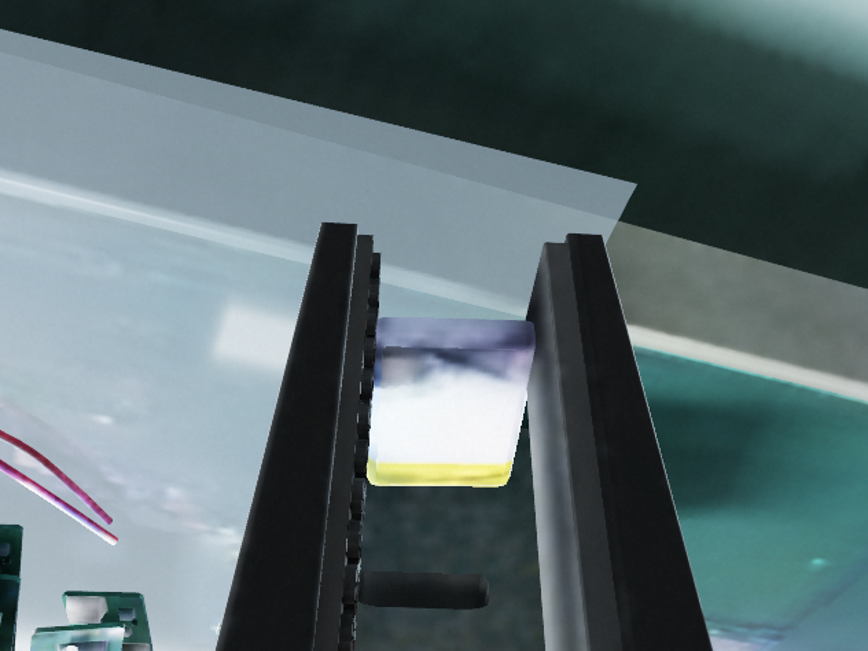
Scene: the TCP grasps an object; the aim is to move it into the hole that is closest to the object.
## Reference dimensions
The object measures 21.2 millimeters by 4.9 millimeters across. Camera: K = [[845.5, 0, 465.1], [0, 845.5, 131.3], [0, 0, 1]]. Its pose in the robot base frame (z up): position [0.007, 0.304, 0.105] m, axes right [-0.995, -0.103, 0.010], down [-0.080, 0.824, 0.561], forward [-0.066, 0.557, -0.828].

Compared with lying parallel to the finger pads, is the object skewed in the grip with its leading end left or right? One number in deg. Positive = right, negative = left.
0
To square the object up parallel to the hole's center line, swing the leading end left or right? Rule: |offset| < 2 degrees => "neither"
neither
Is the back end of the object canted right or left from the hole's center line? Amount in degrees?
0 degrees
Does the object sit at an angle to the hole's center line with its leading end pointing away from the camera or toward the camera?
away
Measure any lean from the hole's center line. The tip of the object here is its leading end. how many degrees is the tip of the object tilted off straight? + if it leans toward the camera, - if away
-2°
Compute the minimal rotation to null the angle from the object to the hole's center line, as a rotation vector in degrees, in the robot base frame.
[2, 0, -1]
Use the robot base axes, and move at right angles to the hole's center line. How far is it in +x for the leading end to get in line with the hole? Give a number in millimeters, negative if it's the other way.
0.1
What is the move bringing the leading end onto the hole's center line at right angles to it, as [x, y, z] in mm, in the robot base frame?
[0.1, 0.0, 3.4]
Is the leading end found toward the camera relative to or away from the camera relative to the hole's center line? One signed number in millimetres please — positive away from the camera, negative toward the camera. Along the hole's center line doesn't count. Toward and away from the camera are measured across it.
3.4
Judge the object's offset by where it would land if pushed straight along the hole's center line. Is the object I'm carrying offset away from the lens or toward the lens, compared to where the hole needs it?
It's offset away from the lens.
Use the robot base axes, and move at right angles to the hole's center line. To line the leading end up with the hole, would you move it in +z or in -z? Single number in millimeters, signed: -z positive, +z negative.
-3.4
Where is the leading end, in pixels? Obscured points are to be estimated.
(437, 476)
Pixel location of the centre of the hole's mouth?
(423, 590)
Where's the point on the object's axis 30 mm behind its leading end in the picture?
(454, 343)
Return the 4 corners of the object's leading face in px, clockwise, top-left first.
(367, 461), (505, 462), (508, 490), (366, 489)
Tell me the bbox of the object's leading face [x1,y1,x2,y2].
[366, 461, 508, 490]
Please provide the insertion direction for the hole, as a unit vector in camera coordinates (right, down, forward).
[-0.10, 0.82, 0.56]
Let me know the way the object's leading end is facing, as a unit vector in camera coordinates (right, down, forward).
[-0.09, 0.81, 0.58]
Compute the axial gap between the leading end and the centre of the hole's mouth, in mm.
26.1 mm
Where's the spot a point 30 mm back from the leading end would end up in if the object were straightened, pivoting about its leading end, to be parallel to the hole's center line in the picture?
(457, 337)
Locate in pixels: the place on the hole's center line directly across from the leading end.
(436, 496)
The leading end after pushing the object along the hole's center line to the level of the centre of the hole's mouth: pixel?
(424, 569)
